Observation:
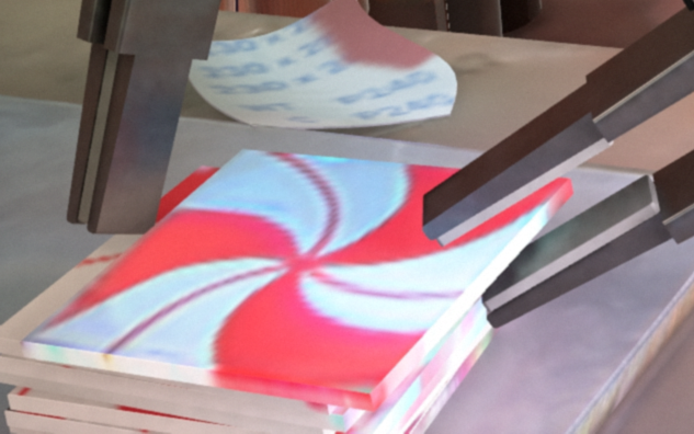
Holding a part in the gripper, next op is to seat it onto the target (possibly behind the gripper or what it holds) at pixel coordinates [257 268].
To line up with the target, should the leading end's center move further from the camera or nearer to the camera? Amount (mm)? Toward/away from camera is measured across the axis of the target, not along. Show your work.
Leading end at (303, 274), target at (257, 268)
Gap along the axis ≈ 9.9 mm
Pushed straight on, it lands at (308, 309)
Its miss has a component of 47.8 px nearer to the camera
Scale that way ≈ 1.86 px/mm
Offset = 47.8 / 1.86 = 25.7 mm
=> 25.7 mm further

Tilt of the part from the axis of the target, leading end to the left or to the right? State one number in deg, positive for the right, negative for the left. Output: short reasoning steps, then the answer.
Leading end at (303, 274)
10 mm back along its center line: (294, 238)
If it were straight, that would be at (297, 238)
The difference has a component of 2.9 px to the left
At about 4.1 px/mm, that's 2.9 / 4.1 = 0.7 mm
Its top leans asin(0.7 / 10) = 4° that way, so its leading end points to the right
=> 4

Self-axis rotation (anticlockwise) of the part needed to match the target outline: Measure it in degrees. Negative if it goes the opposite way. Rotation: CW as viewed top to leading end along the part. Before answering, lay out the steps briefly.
Across its leading end, its midline runs from (141, 254) to (480, 295)
Matched to the target, that would run from (139, 256) to (482, 293)
So it's rolled about 1° clockwise
=> 1

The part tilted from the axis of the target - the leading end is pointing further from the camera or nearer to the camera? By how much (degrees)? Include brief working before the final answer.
Leading end at (303, 274)
10 mm back along its center line: (294, 238)
If it were straight, that would be at (297, 238)
The difference has a component of 0.1 px nearer to the camera
At about 1.86 px/mm, that's 0.1 / 1.86 = 0.1 mm
Its top leans asin(0.1 / 10) = 1° that way, so its leading end points further from the camera
=> 1° further

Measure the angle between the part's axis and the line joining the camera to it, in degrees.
62

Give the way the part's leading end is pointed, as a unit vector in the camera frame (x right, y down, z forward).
[0.20, 0.87, 0.45]

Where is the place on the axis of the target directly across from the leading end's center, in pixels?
(251, 235)
